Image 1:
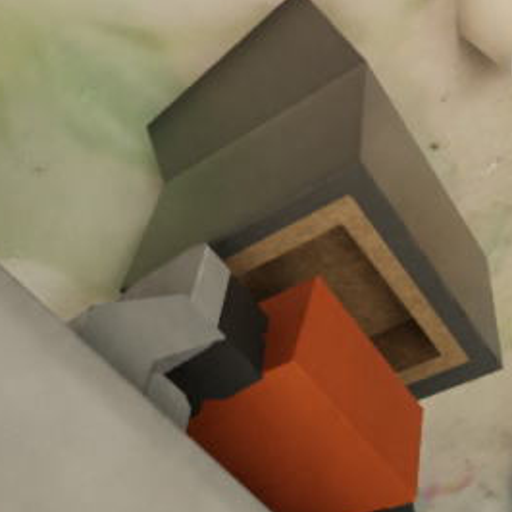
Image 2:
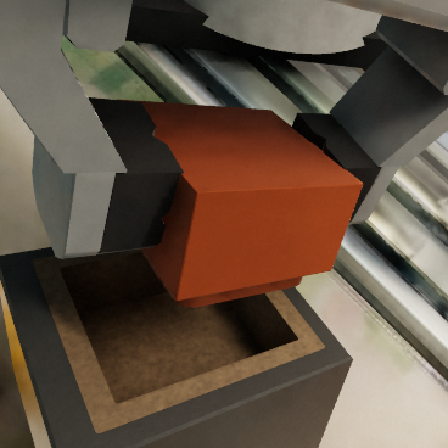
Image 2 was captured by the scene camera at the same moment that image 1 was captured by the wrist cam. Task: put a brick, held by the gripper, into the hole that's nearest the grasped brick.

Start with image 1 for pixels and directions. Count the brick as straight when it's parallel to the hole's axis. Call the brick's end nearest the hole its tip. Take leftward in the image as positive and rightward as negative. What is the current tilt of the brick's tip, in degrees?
-6°
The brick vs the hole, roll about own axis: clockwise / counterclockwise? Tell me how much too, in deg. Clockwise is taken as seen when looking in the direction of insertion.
1 deg counterclockwise
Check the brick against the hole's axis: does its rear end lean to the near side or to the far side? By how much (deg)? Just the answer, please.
3 deg to the near side
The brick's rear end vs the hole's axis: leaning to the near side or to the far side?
Near side
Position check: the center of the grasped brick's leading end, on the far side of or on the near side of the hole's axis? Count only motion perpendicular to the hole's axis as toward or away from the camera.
Near side
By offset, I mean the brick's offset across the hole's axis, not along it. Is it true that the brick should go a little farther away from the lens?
Yes
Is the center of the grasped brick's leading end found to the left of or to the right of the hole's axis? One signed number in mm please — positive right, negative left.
-1.7
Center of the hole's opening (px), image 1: (315, 331)
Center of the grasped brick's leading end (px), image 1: (302, 359)
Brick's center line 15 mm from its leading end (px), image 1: (284, 422)
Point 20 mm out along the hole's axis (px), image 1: (306, 410)
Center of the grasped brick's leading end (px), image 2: (215, 255)
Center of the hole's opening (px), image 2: (179, 303)
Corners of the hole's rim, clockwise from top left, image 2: (58, 267), (222, 236), (299, 339), (115, 404)
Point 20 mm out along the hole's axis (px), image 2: (187, 226)
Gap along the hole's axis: 13.3 mm
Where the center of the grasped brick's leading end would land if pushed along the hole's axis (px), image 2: (209, 304)
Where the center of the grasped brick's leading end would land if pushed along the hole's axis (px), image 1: (308, 308)
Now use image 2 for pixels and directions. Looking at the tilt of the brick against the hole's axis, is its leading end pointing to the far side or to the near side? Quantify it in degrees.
5 deg to the near side
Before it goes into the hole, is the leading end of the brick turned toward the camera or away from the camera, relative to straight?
toward
